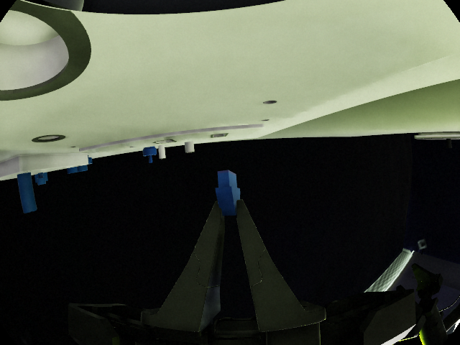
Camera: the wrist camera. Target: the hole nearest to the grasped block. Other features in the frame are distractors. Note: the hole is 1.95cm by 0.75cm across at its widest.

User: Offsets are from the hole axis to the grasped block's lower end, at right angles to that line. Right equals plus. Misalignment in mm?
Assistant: 2.9 mm
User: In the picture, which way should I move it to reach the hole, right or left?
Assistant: left
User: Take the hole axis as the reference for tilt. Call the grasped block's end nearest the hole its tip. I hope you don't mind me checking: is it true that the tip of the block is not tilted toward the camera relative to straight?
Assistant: Yes
